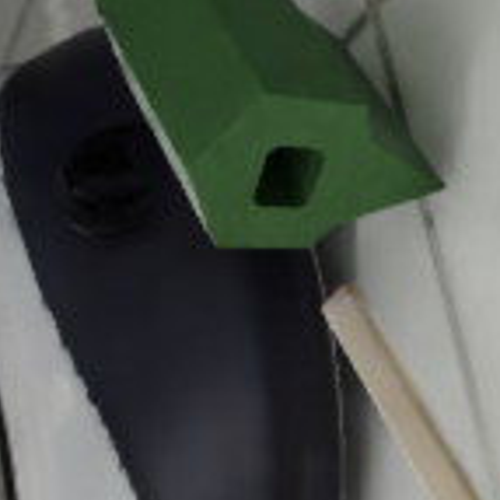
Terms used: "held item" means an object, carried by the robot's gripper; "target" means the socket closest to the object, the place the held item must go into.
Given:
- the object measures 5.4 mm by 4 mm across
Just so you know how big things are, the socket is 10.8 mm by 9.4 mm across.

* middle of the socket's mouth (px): x=289, y=178
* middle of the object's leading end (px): x=341, y=300
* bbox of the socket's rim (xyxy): [249, 145, 328, 208]
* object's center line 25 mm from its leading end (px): x=423, y=438
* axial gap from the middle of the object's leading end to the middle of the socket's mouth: 25.5 mm
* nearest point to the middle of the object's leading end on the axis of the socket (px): x=361, y=296
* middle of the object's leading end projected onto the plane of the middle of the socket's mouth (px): x=270, y=180
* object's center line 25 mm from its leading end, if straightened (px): x=424, y=439

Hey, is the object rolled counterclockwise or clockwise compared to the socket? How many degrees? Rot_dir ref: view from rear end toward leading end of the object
Hard to tell from this view: somewhere between 44° clockwise and 15° clockwise. A closer look or another angle would help.

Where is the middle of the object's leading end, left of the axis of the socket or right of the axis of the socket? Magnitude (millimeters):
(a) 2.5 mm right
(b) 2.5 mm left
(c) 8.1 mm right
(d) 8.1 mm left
b

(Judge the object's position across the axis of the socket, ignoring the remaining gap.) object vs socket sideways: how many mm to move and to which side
2.5 mm, right
